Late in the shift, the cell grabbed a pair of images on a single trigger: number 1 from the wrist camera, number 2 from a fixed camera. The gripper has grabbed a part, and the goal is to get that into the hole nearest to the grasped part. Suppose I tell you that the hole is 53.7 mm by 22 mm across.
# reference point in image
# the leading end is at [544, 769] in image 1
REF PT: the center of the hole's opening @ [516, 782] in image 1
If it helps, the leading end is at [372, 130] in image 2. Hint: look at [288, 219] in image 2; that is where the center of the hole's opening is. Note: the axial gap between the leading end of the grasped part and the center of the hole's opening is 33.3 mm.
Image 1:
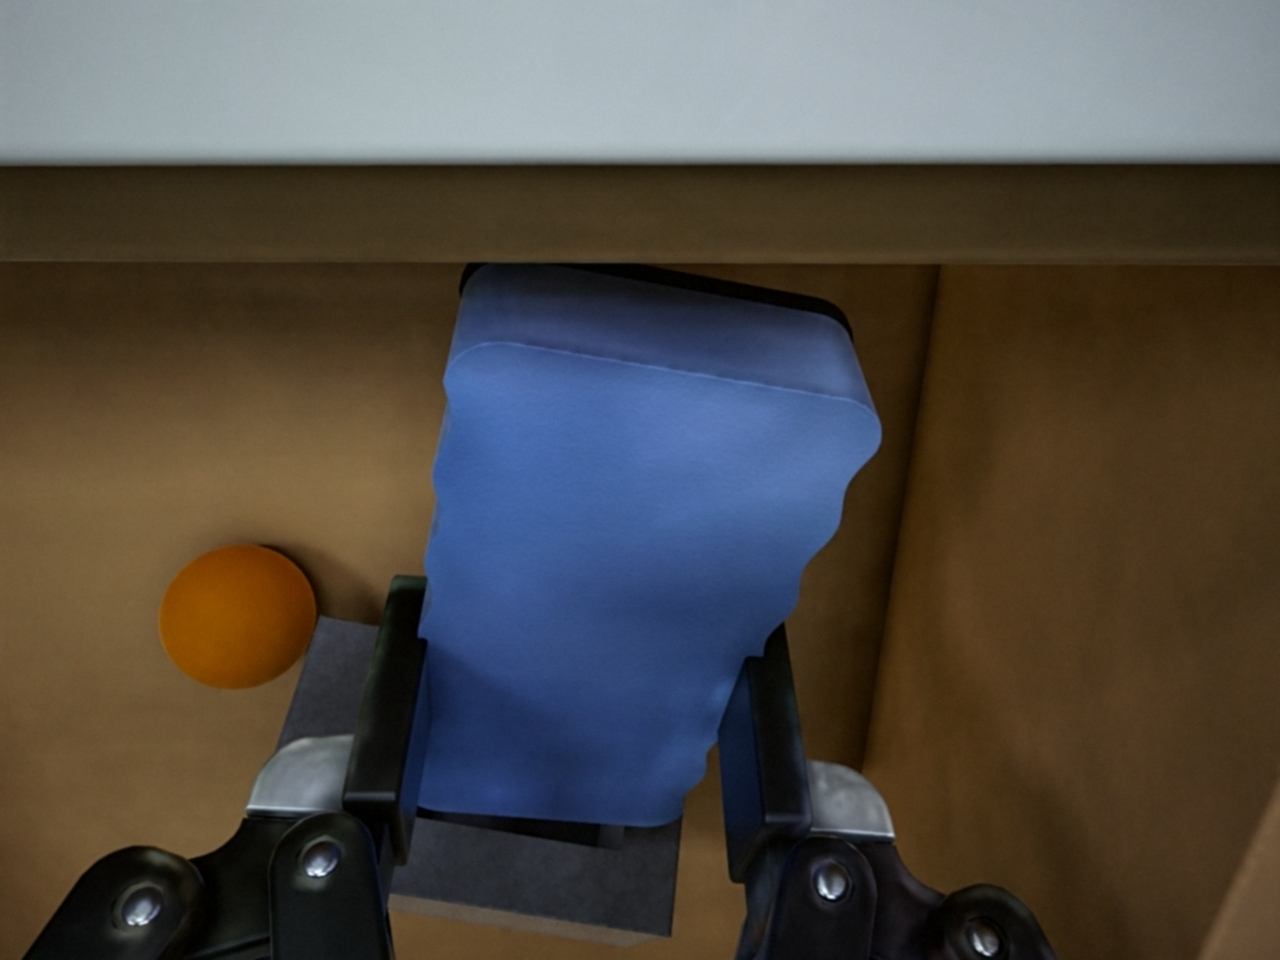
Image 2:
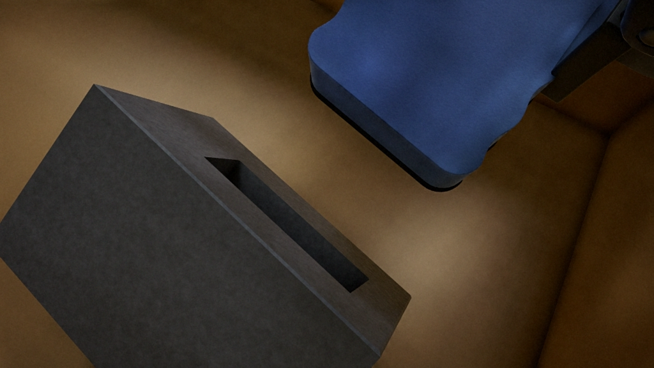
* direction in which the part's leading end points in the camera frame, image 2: [-0.66, 0.74, -0.12]
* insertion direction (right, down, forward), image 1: [-0.21, 0.48, 0.85]
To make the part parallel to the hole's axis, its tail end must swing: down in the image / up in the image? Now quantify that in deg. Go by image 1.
down, 17.1 deg
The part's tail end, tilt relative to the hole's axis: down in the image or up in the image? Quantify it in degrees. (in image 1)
up, 17.1 deg
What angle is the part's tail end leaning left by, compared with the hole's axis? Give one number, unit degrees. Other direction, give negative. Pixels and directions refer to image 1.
-1.2
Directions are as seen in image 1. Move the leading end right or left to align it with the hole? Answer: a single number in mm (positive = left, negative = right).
2.9
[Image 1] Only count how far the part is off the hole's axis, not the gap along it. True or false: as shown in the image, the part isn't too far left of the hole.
True
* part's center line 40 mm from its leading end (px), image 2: [469, 21]
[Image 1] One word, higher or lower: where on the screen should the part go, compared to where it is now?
higher
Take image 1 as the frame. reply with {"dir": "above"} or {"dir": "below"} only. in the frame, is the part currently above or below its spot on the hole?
{"dir": "below"}
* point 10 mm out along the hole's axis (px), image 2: [311, 191]
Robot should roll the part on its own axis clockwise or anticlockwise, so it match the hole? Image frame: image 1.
clockwise
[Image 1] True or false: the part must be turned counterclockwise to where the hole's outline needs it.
False
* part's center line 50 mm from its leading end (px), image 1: [591, 612]
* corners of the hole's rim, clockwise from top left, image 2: [202, 155], [239, 160], [369, 279], [352, 294]
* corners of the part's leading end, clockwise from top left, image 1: [433, 710], [656, 732], [661, 830], [417, 811]
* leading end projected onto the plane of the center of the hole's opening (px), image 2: [293, 228]
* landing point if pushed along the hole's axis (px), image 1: [527, 799]
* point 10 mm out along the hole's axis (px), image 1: [520, 773]
